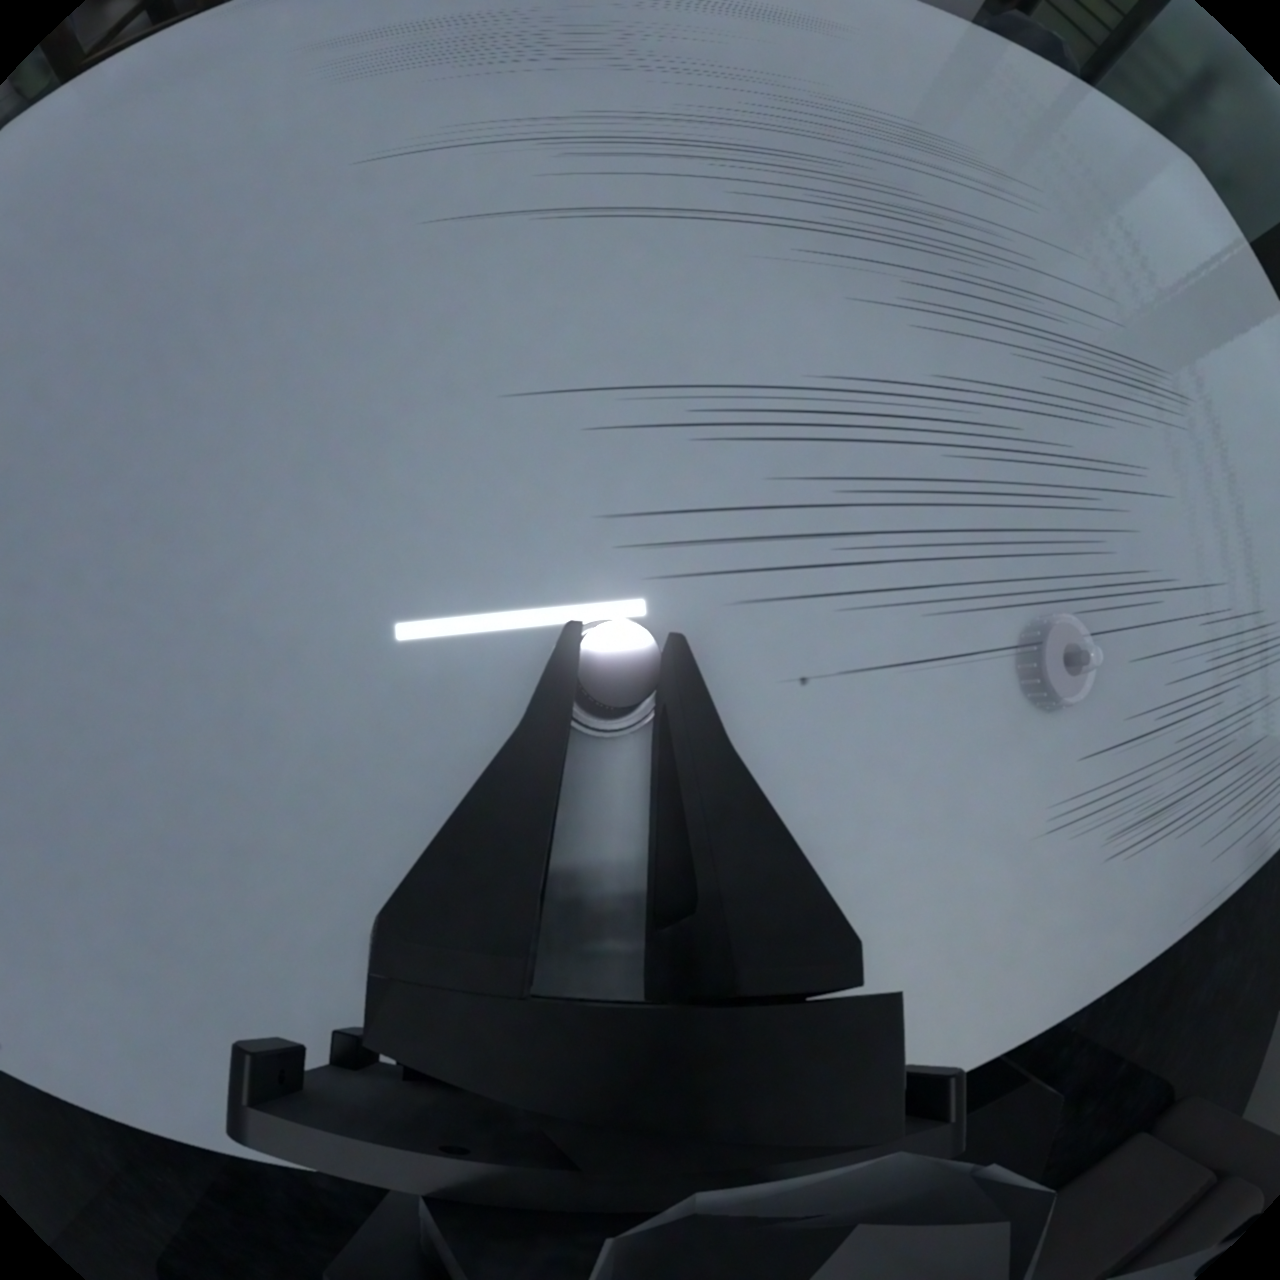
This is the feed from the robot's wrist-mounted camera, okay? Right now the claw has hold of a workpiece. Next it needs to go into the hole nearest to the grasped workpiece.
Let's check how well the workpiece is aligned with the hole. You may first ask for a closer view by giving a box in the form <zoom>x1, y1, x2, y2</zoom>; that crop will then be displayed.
<zoom>500, 550, 700, 750</zoom>
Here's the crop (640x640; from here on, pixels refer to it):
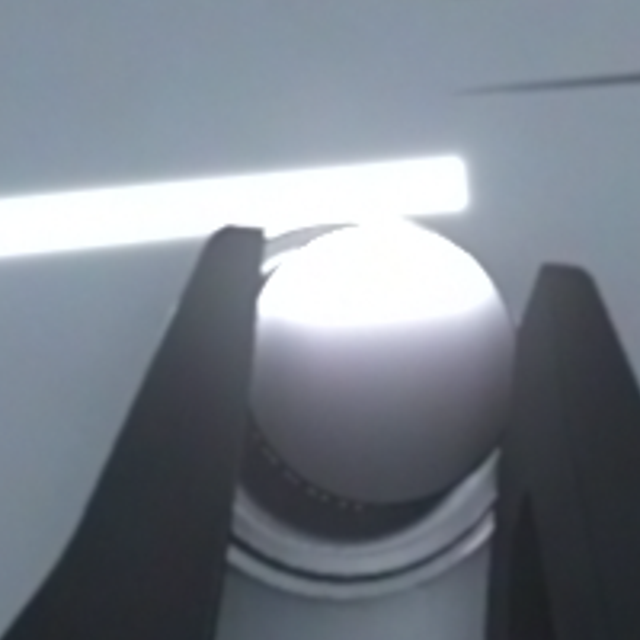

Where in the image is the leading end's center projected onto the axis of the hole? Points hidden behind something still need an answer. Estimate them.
x=352, y=396

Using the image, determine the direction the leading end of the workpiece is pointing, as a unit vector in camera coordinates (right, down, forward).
[-0.13, 0.12, 0.98]

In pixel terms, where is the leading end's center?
x=378, y=368

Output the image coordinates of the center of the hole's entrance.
x=349, y=398

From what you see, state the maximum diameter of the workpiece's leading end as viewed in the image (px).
280 px

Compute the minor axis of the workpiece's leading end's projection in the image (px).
276 px

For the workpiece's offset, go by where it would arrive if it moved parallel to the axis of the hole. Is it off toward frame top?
Yes

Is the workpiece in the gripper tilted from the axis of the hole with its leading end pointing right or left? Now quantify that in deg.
0°

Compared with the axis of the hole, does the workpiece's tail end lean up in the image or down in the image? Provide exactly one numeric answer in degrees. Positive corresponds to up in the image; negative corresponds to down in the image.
1

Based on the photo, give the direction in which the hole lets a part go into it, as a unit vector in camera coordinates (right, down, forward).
[-0.12, 0.11, 0.99]

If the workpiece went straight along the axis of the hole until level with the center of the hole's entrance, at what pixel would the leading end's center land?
x=374, y=371
